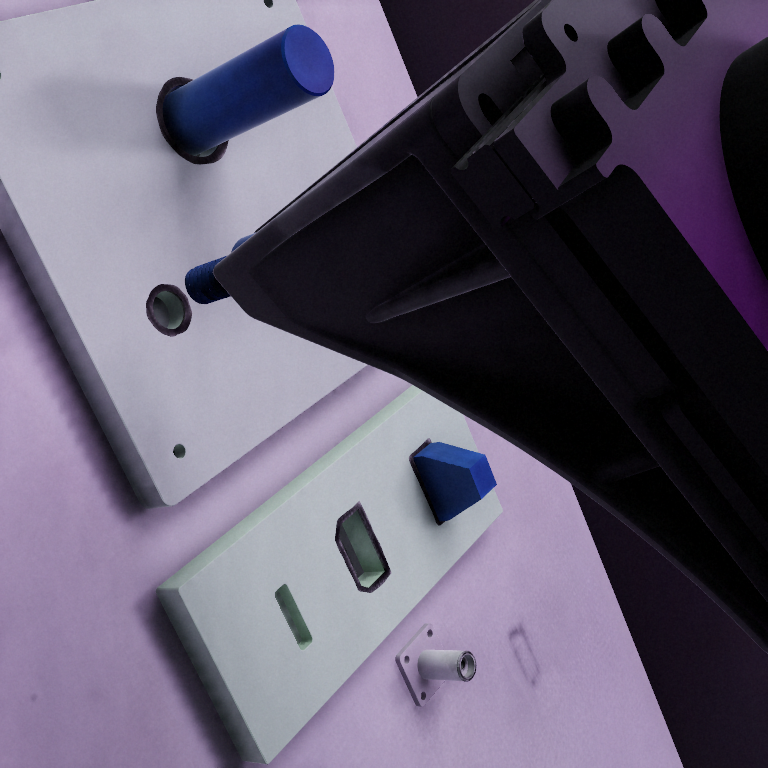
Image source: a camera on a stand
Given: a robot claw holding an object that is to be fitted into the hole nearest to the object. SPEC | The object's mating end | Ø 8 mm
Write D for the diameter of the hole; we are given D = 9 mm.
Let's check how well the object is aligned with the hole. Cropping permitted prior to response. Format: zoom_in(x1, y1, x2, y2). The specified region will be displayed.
zoom_in(50, 190, 270, 410)
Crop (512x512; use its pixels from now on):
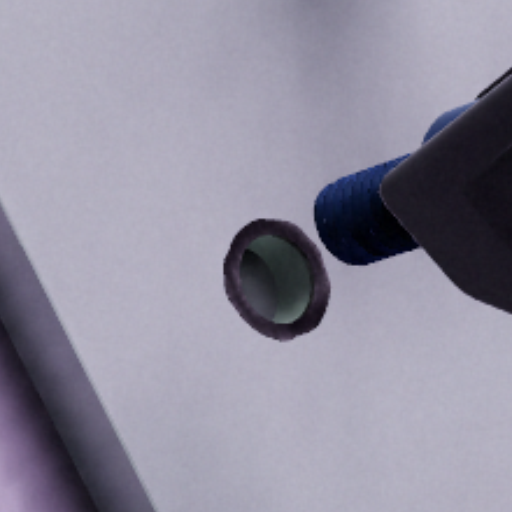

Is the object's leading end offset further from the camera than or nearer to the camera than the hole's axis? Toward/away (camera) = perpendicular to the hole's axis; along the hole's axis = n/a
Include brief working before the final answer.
Leading end at (349, 223), hole at (277, 278)
Gap along the axis ≈ 24.5 mm
Pushed straight in, it lands at (193, 275)
Its miss has a component of 78.1 px nearer to the camera
Scale that way ≈ 8.21 px/mm
Offset = 78.1 / 8.21 = 9.5 mm
Answer: Nearer

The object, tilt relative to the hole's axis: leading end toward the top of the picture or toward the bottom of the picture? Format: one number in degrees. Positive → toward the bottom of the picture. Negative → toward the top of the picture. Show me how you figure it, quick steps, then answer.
Leading end at (349, 223)
10 mm back along its center line: (421, 198)
If it were straight, that would be at (420, 199)
The difference has a component of 0.2 px toward the top of the picture
At about 11.54 px/mm, that's 0.2 / 11.54 = 0.0 mm
Its rear end leans asin(0.0 / 10) = 0° that way
Answer: 0
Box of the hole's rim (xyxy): [239, 234, 314, 323]
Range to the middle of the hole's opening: 24.9 cm
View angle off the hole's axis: 38 degrees
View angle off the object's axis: 41 degrees
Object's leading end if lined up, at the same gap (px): (434, 228)
